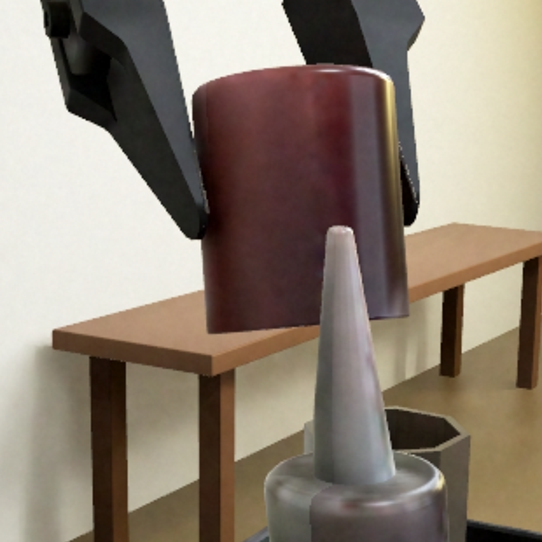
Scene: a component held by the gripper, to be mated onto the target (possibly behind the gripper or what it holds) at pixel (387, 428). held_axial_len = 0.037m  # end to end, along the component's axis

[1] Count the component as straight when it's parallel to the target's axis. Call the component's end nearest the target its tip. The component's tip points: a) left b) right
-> b
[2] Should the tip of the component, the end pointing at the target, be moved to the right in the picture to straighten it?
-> No
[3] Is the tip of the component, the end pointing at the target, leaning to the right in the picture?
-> Yes
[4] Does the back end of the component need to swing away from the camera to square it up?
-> No
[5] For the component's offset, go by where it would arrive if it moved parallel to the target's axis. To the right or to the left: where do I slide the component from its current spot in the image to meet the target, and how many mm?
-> To the right, 12 mm
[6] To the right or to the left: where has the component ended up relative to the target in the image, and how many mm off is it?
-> To the left, 12 mm
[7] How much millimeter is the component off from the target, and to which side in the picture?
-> 12 mm to the left
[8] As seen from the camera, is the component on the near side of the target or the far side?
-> near
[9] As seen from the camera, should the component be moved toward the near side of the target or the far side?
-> far
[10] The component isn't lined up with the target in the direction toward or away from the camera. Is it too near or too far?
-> Too near
